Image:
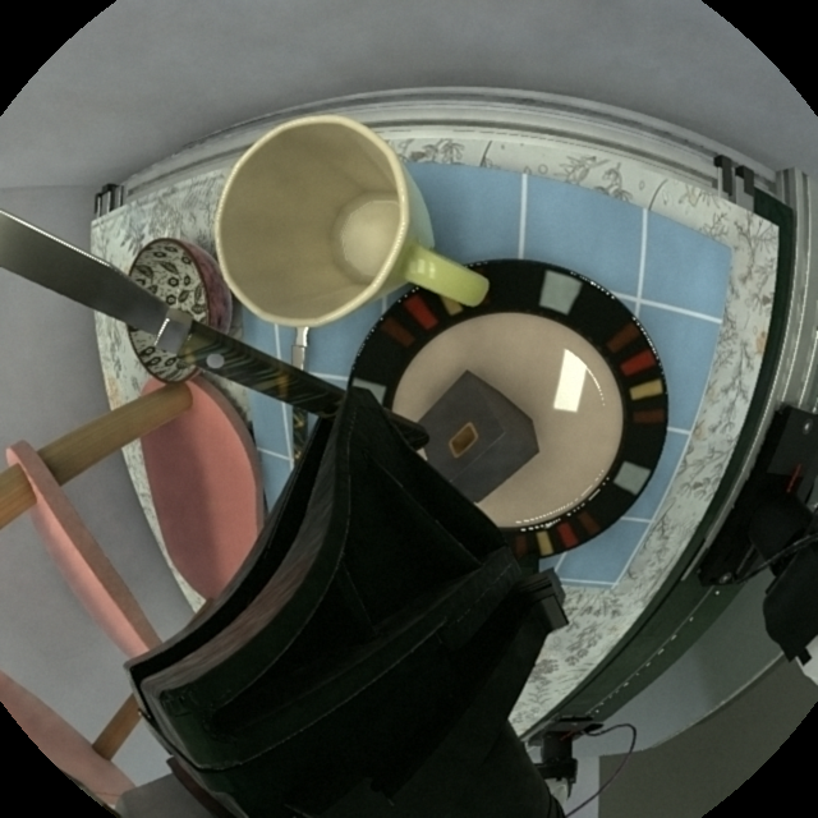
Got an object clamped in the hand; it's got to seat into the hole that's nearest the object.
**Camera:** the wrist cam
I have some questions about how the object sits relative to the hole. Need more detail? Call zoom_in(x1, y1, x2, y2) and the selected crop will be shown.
zoom_in(360, 390, 490, 520)
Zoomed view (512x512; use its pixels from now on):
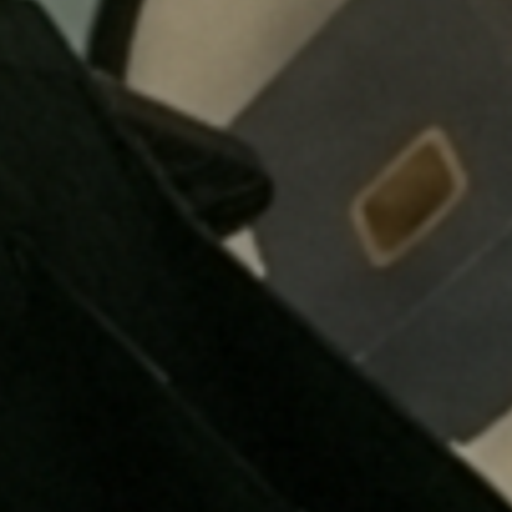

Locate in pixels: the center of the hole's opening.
(407,198)

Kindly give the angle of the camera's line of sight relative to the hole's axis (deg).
46

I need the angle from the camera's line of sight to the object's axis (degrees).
40

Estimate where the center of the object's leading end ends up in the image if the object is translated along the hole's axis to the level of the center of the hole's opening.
(368,250)

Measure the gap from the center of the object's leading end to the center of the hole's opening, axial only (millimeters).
22

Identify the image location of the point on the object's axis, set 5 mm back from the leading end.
(222,190)

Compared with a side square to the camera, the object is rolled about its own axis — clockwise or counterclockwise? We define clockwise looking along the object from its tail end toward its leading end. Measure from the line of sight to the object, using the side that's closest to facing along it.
Clockwise

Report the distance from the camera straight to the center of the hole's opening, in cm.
18.2 cm

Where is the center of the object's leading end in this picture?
(247,200)

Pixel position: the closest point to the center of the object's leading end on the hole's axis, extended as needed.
(288,142)

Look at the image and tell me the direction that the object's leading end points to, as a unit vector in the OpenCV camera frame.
[0.62, 0.31, 0.72]

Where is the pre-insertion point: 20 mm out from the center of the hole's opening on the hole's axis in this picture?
(301,148)

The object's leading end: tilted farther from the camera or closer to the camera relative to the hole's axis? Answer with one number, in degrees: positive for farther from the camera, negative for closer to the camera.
12

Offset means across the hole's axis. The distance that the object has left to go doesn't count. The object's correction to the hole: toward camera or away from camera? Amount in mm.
Toward camera, 3 mm.

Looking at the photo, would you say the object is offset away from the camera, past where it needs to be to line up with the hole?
Yes
